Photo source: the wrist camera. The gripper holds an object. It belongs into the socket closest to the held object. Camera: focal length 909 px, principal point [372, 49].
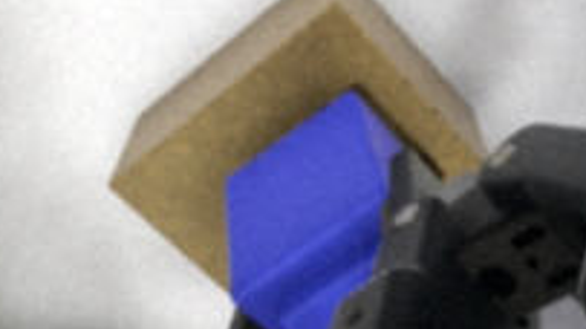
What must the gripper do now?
Tilt the object's rear end 7 degrees to the left and 5 degrees toward the viewer, pivoting on its leading end. Twist it 4 degrees anticlockwise, as seen from its rear end. Shift the object 3.3 mm to the right and 2.5 mm away from the viewer. Then slide it straight in.
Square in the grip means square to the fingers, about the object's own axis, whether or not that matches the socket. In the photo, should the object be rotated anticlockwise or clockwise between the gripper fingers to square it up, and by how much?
It should be rotated 4° anticlockwise between the fingers.
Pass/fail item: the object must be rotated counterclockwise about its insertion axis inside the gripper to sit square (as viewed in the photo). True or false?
True
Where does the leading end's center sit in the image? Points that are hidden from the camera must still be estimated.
[328, 176]
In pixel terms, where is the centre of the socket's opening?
[342, 175]
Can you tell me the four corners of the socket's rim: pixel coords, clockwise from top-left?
[236, 174], [357, 79], [447, 175], [329, 263]
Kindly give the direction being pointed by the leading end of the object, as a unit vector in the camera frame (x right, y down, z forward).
[-0.17, -0.45, 0.88]
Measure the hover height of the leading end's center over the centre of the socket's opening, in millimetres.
4.9 mm
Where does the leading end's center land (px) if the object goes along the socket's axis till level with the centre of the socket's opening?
[328, 166]
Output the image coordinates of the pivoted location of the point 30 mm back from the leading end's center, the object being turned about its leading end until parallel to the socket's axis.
[328, 254]
